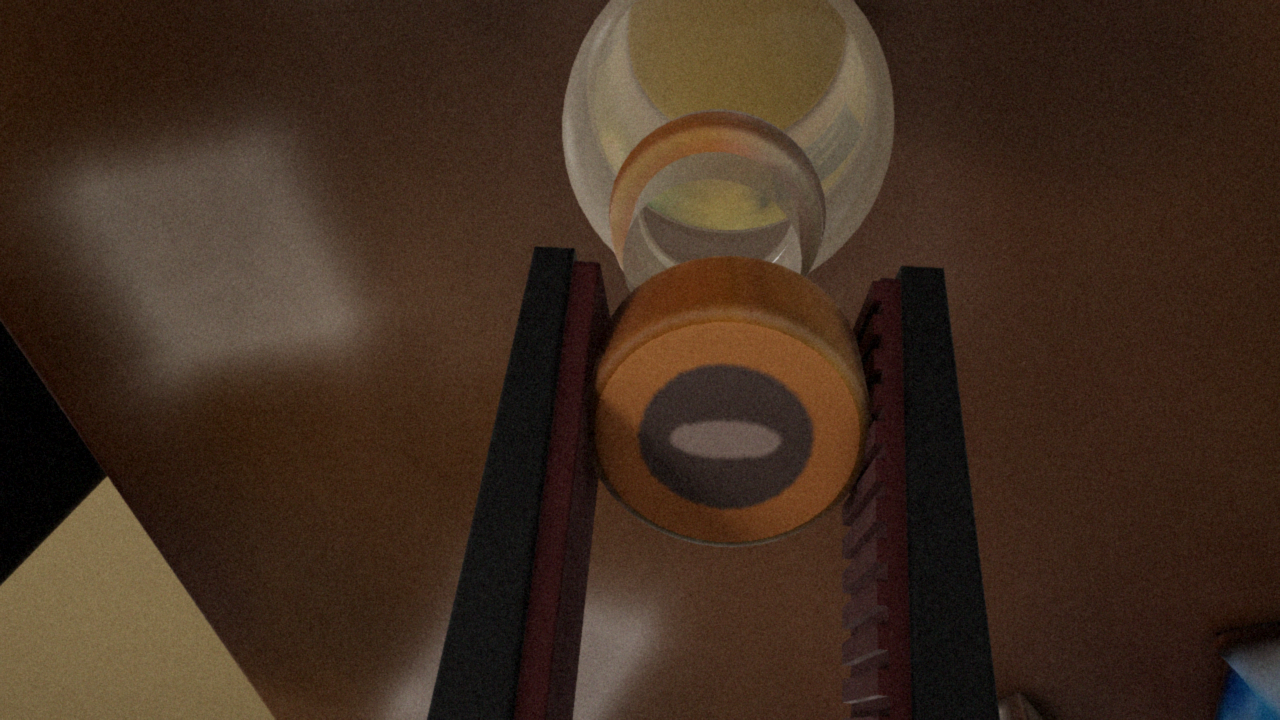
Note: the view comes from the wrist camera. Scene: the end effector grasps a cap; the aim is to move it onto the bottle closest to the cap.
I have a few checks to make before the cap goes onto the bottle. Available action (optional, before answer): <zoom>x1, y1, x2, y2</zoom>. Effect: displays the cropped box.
<zoom>420, 0, 920, 500</zoom>
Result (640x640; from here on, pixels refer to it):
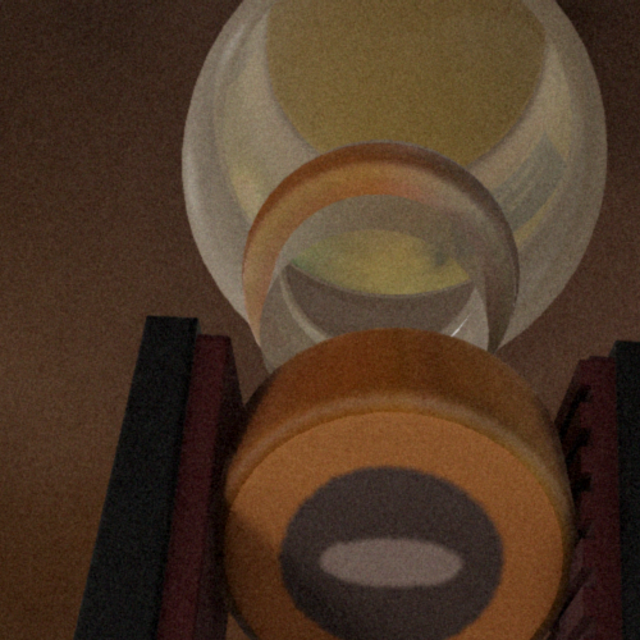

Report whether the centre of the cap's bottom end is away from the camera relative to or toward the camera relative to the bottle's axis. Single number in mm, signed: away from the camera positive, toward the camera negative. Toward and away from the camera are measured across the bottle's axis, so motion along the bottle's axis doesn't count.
+3.0

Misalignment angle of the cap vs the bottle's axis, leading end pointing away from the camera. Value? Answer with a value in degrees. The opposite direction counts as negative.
+2

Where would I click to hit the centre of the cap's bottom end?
(392, 483)

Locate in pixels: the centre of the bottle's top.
(376, 298)

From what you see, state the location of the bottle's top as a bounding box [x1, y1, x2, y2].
[242, 166, 512, 415]

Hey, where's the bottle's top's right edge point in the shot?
(515, 308)

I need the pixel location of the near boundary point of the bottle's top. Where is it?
(386, 163)

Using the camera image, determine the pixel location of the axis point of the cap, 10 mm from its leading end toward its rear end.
(391, 539)

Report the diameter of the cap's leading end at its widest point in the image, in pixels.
338 px

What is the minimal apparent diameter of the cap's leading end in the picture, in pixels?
290 px

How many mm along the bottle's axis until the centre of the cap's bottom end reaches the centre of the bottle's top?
36.6 mm

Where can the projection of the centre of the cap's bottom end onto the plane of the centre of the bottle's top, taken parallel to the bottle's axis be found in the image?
(402, 323)

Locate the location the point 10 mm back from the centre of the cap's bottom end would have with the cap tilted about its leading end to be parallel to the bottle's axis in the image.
(389, 543)

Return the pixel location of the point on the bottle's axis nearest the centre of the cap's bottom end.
(360, 453)
